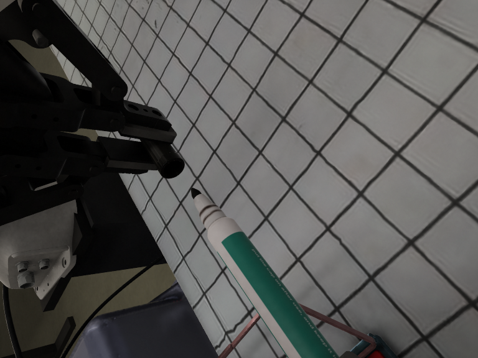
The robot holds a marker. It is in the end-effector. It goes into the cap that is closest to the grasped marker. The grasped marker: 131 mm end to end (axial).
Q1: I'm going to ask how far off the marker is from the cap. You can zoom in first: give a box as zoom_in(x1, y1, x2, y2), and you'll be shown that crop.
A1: zoom_in(110, 100, 250, 240)
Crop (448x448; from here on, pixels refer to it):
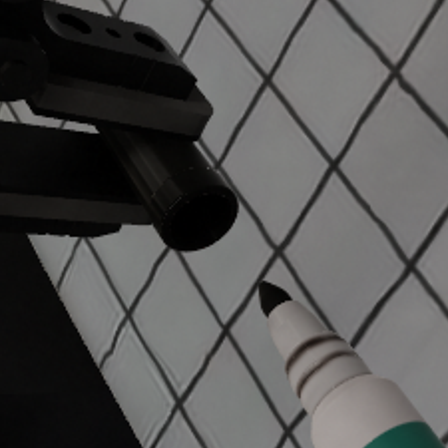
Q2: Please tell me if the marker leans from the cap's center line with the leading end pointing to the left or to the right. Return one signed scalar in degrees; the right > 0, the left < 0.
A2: 0
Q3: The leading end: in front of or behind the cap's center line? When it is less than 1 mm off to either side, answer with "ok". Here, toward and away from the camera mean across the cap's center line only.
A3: in front
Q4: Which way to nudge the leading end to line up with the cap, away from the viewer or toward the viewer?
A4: away
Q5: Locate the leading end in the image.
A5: (262, 283)
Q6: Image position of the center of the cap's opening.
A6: (201, 220)
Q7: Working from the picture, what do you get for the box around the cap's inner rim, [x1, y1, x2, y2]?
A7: [169, 193, 232, 247]
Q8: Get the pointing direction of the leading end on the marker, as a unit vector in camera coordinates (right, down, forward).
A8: [-0.54, -0.64, 0.55]
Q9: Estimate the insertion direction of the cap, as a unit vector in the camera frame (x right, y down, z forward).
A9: [-0.54, -0.64, 0.55]
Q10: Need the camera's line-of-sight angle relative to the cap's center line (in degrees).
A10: 49 degrees
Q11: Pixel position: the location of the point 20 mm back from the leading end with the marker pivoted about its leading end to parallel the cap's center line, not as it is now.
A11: (319, 364)
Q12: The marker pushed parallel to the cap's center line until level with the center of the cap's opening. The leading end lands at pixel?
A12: (198, 193)
